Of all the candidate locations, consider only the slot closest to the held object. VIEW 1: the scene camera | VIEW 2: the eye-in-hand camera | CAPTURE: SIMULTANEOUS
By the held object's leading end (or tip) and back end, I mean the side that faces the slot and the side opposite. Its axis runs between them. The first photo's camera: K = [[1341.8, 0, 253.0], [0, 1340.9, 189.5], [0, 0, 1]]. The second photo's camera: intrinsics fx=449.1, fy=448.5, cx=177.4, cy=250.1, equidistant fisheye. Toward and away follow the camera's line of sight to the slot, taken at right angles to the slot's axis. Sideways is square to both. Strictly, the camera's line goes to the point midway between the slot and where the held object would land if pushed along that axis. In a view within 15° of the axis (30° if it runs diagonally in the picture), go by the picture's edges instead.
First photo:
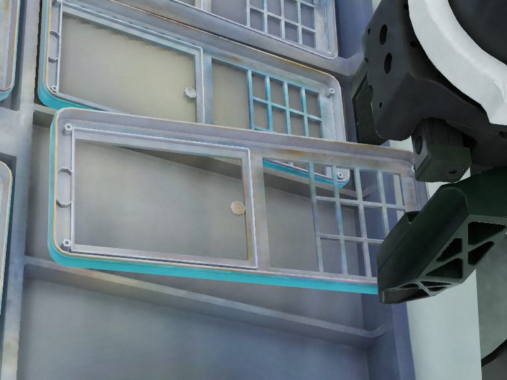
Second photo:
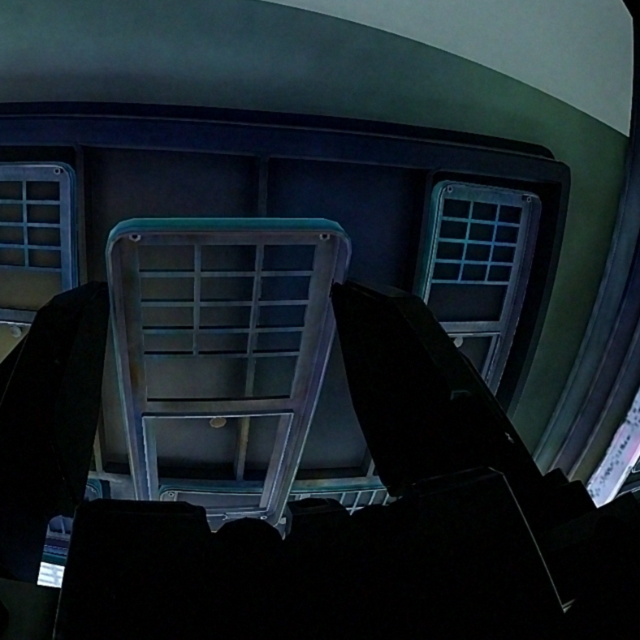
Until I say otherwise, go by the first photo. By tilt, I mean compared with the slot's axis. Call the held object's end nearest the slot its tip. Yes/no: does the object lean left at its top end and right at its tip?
yes

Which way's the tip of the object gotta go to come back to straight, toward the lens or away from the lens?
Toward

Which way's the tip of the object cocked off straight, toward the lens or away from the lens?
Away

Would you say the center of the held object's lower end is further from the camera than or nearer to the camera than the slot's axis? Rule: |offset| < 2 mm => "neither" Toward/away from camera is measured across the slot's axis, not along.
Nearer

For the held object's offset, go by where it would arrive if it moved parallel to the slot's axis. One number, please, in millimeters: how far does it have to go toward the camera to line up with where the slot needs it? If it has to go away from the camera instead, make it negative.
-18 mm

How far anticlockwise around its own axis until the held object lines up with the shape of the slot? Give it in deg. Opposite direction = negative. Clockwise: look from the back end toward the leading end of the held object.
-1

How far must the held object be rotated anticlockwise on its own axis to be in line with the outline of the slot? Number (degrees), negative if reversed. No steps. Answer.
-1
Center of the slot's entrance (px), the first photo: [211, 223]
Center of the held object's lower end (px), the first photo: [244, 210]
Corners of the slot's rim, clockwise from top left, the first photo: [29, 106], [364, 197], [382, 333], [25, 255]
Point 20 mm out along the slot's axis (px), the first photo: [239, 195]
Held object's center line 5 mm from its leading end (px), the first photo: [248, 203]
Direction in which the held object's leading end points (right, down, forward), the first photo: [-0.30, 0.50, 0.81]
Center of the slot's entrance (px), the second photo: [169, 340]
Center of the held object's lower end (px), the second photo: [217, 413]
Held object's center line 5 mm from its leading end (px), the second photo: [219, 426]
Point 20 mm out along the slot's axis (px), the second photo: [165, 367]
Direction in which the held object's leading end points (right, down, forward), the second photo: [0.00, -0.45, 0.89]
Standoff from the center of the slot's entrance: 35 mm
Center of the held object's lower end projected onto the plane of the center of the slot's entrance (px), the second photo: [214, 360]
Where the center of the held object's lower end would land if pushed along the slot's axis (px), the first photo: [194, 260]

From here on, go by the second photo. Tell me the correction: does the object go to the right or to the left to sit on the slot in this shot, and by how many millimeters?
To the left, 17 millimeters
